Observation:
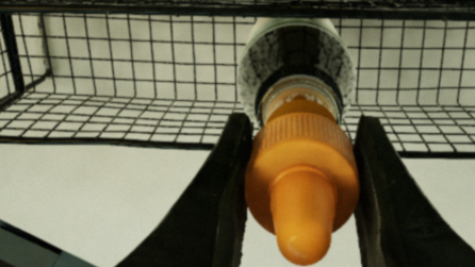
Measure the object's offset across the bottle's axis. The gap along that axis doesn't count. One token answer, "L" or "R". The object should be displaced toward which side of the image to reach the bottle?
R

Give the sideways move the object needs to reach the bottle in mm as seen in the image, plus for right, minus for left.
+0.9 mm

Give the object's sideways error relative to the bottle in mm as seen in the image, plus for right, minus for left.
-0.9 mm

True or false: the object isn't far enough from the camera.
True

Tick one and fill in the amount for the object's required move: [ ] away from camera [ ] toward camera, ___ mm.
Away from camera, 1.6 mm
